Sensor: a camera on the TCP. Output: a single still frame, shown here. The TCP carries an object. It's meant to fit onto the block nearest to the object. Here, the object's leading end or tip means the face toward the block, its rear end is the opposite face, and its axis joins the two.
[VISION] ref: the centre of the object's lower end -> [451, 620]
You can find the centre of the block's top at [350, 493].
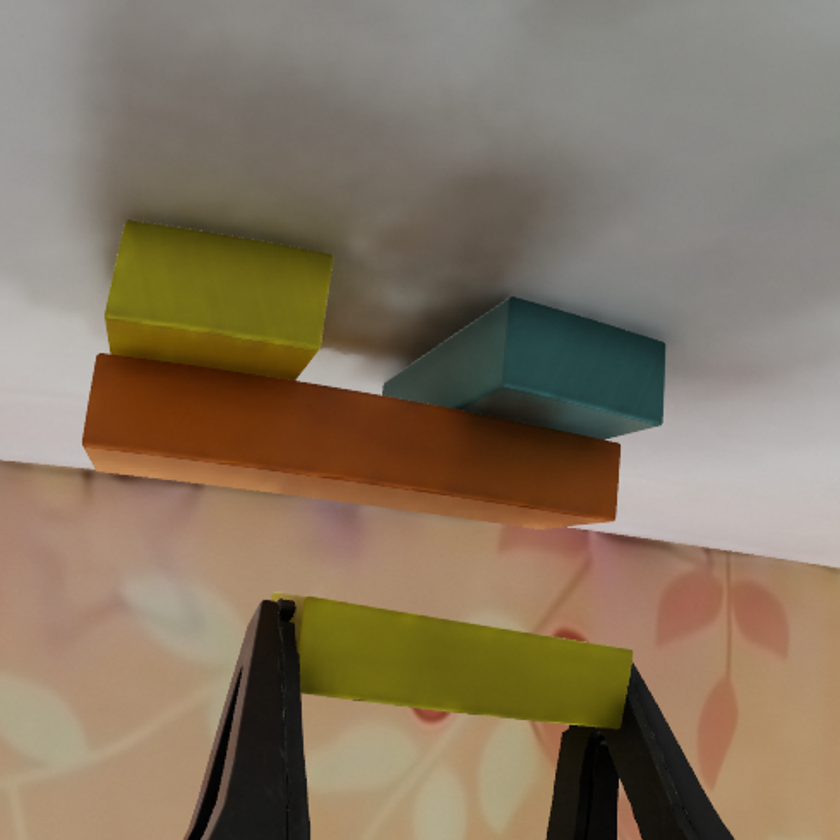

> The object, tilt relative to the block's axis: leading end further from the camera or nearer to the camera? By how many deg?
Further, 1°
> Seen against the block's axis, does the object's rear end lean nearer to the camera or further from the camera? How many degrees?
Nearer, 1°
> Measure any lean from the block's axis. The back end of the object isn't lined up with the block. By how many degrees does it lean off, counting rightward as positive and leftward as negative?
-4°
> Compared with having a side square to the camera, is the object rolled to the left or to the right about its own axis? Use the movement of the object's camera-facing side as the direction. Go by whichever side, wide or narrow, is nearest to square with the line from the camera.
Right
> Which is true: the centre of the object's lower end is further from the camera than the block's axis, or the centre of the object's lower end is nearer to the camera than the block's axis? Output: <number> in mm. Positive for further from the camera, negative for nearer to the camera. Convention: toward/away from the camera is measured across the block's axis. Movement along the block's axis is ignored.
+5
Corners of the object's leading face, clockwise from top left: [271, 590], [306, 595], [635, 649], [551, 637]
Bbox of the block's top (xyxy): [82, 446, 617, 530]
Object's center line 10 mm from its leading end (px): [441, 676]
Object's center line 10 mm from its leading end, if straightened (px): [445, 677]
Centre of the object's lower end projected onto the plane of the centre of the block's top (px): [462, 507]
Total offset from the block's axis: 20 mm
